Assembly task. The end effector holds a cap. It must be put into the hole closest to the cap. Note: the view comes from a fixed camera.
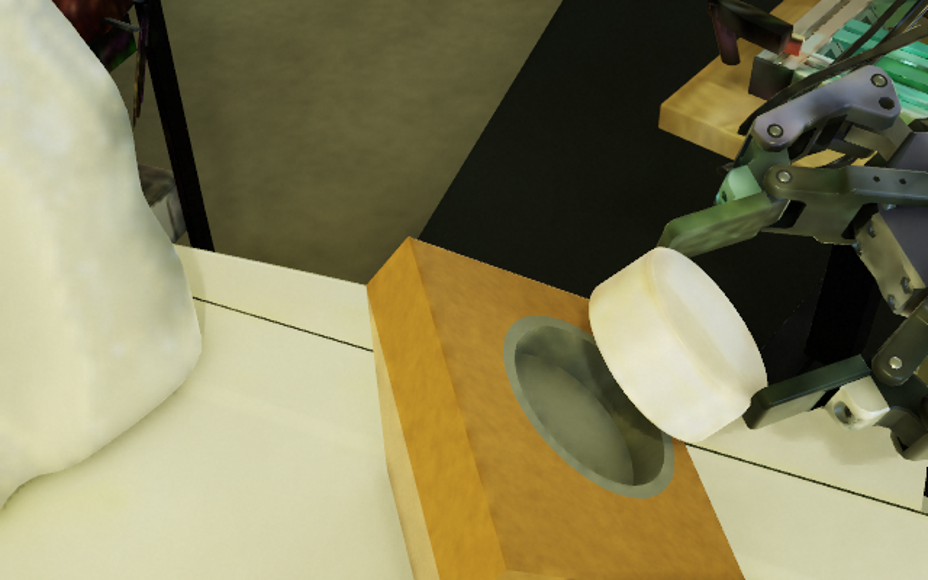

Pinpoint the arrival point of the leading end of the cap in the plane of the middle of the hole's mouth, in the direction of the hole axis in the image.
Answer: (609, 397)
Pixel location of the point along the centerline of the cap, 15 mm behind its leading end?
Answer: (683, 339)
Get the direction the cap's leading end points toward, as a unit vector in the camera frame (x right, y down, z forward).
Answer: [-0.69, 0.54, 0.47]
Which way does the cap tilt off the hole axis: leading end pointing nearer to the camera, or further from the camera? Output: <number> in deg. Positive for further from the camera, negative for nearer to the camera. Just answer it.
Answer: -3
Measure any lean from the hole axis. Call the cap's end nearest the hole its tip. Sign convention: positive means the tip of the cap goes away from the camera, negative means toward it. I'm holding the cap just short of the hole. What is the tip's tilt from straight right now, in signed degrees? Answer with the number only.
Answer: -3
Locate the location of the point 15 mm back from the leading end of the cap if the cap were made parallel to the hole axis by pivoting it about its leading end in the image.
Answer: (678, 335)
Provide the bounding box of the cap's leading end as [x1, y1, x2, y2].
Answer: [586, 286, 706, 444]
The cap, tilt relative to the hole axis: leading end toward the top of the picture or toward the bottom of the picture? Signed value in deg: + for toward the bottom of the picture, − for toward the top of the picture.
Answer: -7
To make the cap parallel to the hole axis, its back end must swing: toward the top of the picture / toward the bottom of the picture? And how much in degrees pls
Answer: 7° up
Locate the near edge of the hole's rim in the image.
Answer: (552, 436)
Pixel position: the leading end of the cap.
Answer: (648, 363)
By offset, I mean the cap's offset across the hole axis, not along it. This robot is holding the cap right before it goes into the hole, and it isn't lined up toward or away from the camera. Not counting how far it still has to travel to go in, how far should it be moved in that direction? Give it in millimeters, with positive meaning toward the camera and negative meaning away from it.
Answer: +11.6 mm
